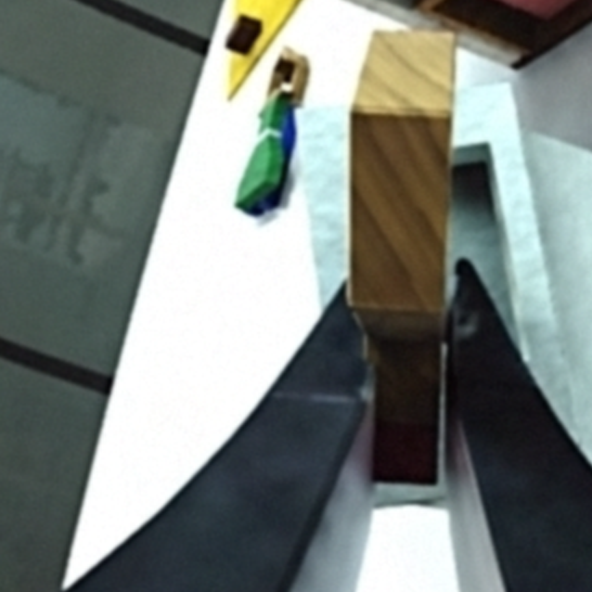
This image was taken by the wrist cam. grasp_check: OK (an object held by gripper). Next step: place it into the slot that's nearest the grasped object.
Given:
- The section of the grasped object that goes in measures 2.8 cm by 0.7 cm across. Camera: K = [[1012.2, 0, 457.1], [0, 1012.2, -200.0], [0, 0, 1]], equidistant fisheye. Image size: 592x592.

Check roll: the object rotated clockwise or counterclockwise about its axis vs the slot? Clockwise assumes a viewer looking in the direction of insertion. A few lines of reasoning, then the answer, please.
Across its leading end, its midline runs from [388, 282] to [446, 285]
Matched to the slot, that would run from [388, 288] to [445, 280]
So it's rolled about 12° clockwise
Answer: clockwise
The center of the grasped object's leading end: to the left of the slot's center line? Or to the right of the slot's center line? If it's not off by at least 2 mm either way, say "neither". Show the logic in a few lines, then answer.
Leading end at [417, 284], slot at [471, 255]
Gap along the axis ≈ 13.8 mm
Pushed straight in, it lands at [419, 294]
Its miss has a component of 51.6 px left
Scale that way ≈ 7.4 px/mm
Offset = 51.6 / 7.4 = 7.0 mm
Answer: left
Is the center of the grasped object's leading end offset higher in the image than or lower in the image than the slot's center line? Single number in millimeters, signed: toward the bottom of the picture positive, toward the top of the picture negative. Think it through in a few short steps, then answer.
Leading end at [417, 284], slot at [471, 255]
Gap along the axis ≈ 13.8 mm
Pushed straight in, it lands at [419, 294]
Its miss has a component of 39.7 px toward the bottom of the picture
Scale that way ≈ 7.09 px/mm
Offset = 39.7 / 7.09 = 5.6 mm
Answer: 5.6
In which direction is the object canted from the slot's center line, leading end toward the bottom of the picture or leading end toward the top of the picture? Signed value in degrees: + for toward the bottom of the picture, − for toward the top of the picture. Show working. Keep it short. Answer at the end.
Leading end at [417, 284]
50 mm back along its center line: [405, 166]
If it were straight, that would be at [404, 217]
The difference has a component of 52.1 px toward the top of the picture
At about 12.61 px/mm, that's 52.1 / 12.61 = 4.1 mm
Its back end leans asin(4.1 / 50) = 5° that way, so its leading end points toward the bottom of the picture
Answer: 5
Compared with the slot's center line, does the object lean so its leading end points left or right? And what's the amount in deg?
0°
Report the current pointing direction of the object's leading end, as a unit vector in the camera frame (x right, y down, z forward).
[-0.02, 0.62, 0.79]
